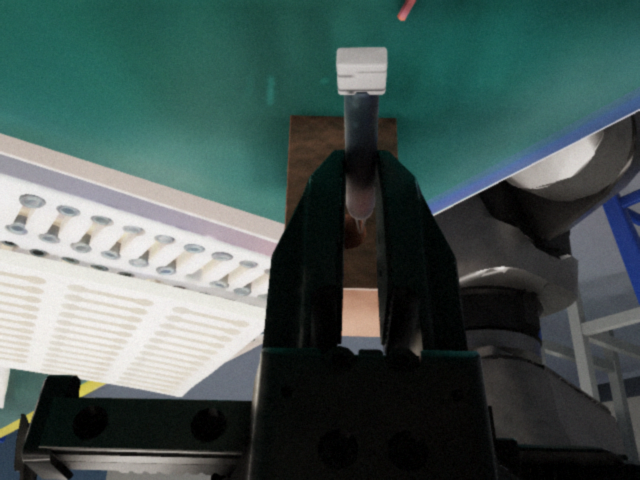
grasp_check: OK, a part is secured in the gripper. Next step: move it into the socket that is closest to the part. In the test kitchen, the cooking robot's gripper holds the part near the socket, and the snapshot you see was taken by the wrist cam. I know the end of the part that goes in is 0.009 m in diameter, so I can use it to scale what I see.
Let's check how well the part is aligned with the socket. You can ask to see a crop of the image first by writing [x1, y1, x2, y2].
[300, 140, 430, 270]
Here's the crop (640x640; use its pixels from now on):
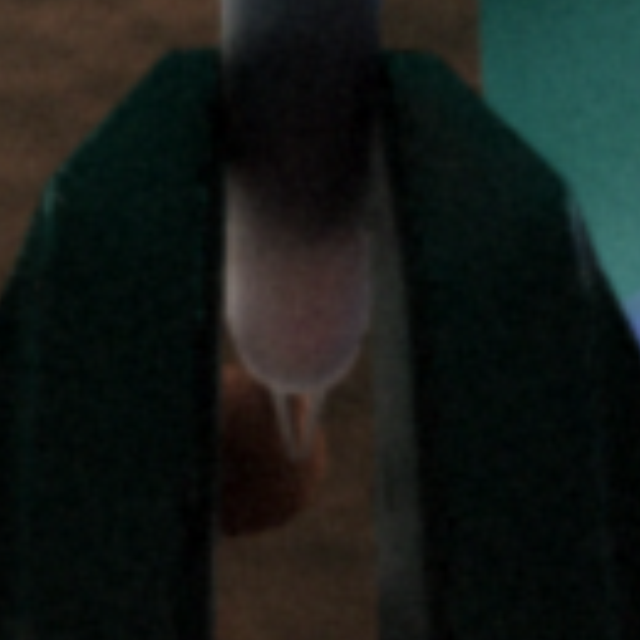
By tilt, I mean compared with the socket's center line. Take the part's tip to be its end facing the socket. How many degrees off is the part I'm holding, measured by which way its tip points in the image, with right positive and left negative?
3.2°
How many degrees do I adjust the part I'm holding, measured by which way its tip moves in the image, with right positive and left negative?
-3.2°
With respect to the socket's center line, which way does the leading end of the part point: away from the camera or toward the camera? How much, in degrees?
Away, 8.9°
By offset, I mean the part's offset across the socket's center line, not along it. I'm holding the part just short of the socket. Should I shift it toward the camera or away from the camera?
I should shift it away from the camera.
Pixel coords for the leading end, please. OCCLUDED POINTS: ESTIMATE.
[297, 454]
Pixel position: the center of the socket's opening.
[230, 450]
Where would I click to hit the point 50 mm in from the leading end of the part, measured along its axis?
[299, 161]
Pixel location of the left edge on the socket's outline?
[134, 436]
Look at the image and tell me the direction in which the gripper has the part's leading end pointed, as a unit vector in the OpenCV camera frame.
[0.06, 0.32, 0.95]
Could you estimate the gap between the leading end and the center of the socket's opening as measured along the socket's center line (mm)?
5.8 mm
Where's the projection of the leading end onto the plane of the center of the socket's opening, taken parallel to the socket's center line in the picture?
[291, 490]
